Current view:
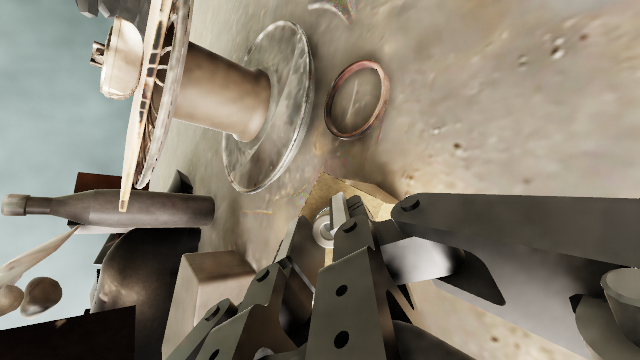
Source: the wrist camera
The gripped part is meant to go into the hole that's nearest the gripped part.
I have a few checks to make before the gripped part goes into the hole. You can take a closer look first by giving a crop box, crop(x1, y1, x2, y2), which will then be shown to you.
crop(280, 190, 380, 290)
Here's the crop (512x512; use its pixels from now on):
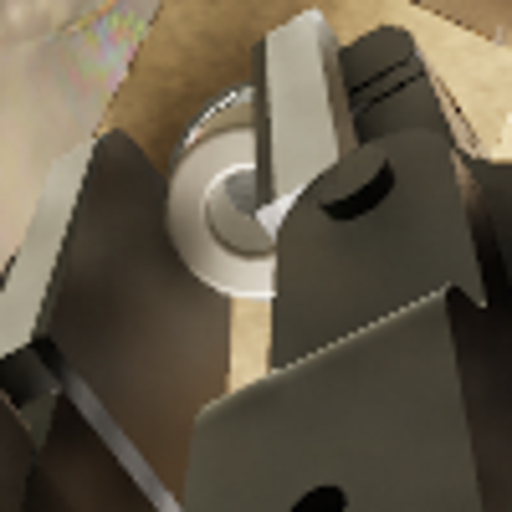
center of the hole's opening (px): (278, 188)
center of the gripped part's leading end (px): (263, 180)
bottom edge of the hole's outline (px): (278, 294)
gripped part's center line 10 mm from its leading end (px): (251, 210)
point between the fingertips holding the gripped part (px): (242, 194)
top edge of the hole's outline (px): (277, 84)
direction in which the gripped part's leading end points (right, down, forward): [0.16, -0.09, 0.98]
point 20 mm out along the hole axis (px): (278, 202)
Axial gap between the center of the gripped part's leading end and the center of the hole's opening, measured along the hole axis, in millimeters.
Unclear when looking along the axis: roughly 0 to 9 mm. A look from the side would help.
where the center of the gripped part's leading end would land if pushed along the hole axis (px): (263, 178)
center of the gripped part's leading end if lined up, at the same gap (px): (278, 191)
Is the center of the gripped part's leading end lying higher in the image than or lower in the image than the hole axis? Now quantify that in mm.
1 mm higher
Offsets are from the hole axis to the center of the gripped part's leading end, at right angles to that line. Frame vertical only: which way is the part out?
Toward the top
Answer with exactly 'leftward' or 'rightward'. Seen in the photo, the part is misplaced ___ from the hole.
leftward
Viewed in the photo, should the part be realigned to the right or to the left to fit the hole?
Right
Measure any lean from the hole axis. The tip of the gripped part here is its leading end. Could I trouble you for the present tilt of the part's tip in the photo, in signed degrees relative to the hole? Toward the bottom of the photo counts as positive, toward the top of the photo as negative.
-13°
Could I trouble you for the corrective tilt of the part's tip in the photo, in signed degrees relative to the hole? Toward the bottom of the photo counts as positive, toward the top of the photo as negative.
+13°
